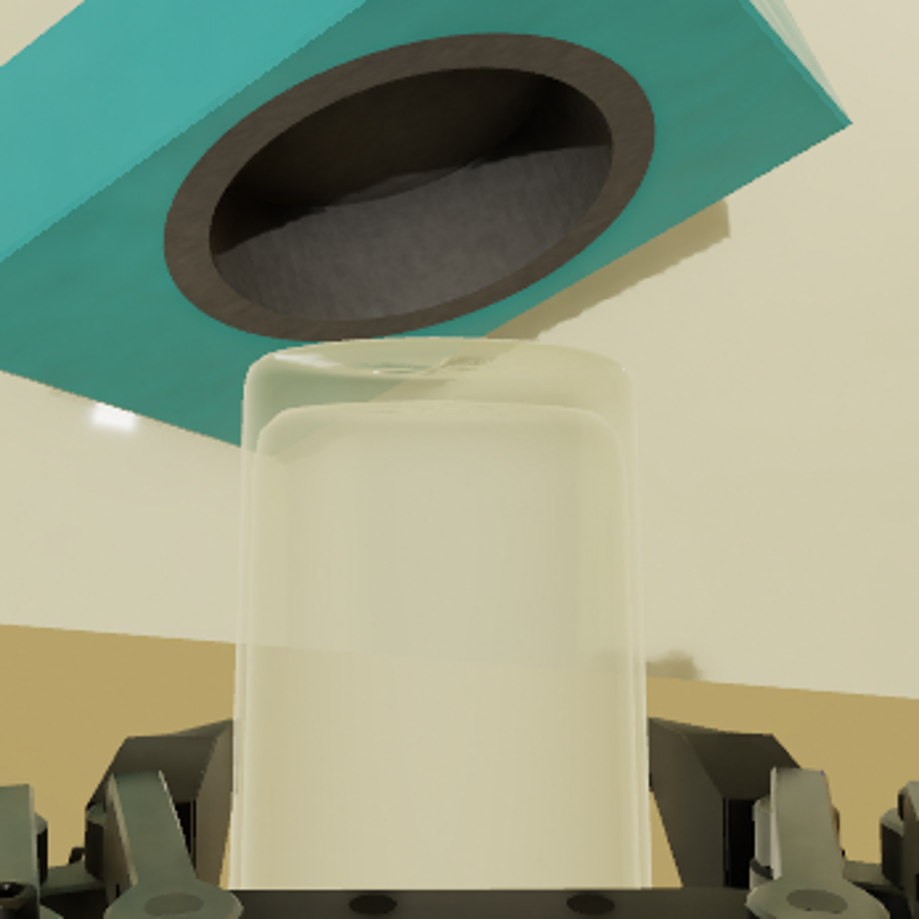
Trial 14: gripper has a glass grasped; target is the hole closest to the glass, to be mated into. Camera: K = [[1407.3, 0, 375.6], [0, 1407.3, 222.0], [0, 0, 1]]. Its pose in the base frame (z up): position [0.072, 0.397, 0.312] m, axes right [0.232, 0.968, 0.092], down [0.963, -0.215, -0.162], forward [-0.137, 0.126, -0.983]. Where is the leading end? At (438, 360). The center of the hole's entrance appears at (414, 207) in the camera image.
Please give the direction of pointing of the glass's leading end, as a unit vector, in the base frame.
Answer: [-0.97, 0.25, -0.06]
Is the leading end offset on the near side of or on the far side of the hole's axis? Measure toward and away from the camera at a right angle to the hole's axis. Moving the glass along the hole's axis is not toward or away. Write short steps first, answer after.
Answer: Leading end at (438, 360), hole at (414, 207)
Gap along the axis ≈ 13.4 mm
Pushed straight in, it lands at (416, 291)
Its miss has a component of 79.8 px to the far side
Scale that way ≈ 3.24 px/mm
Offset = 79.8 / 3.24 = 24.6 mm
Answer: far side
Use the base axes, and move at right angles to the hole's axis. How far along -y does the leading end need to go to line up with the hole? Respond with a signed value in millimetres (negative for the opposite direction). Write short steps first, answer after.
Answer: Move right ≈ 3.8 mm, along [-0.07, 0.98, 0.16]
Move to the far side ≈ -24.6 mm, along [0.41, 0.17, -0.89]
y: 3.8 × 0.98 + -24.6 × 0.17 = -0.5 mm
Answer: 0.5
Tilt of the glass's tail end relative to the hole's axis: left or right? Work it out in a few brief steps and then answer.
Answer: Leading end at (438, 360)
50 mm back along its center line: (438, 684)
If it were straight, that would be at (534, 661)
The difference has a component of 102.7 px left
At about 6.76 px/mm, that's 102.7 / 6.76 = 15.2 mm
Its tail end leans asin(15.2 / 50) = 18° that way, so its leading end points right
Answer: left
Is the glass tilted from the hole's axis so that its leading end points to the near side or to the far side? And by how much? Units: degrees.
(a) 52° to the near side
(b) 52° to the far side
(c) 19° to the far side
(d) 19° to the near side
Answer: d
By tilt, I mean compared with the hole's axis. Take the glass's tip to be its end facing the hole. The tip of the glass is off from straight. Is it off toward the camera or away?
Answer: toward
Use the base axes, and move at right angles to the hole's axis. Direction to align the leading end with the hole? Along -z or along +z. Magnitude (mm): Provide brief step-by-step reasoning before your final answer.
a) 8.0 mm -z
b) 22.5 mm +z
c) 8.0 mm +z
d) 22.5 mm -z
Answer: Move right ≈ 3.8 mm, along [-0.07, 0.98, 0.16]
Move to the far side ≈ -24.6 mm, along [0.41, 0.17, -0.89]
z: 3.8 × 0.16 + -24.6 × -0.89 = 22.5 mm
Answer: b
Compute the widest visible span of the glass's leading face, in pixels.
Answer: 372
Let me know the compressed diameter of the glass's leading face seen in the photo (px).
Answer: 47
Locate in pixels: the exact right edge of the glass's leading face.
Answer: (625, 359)
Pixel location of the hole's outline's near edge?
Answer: (376, 85)
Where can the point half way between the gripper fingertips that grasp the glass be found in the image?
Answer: (436, 734)
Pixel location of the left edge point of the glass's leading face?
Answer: (256, 360)
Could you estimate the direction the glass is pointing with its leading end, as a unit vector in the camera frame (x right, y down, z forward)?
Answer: [0.01, -0.98, 0.22]
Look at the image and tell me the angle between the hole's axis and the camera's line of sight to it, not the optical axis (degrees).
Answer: 57
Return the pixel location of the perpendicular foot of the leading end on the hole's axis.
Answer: (438, 280)
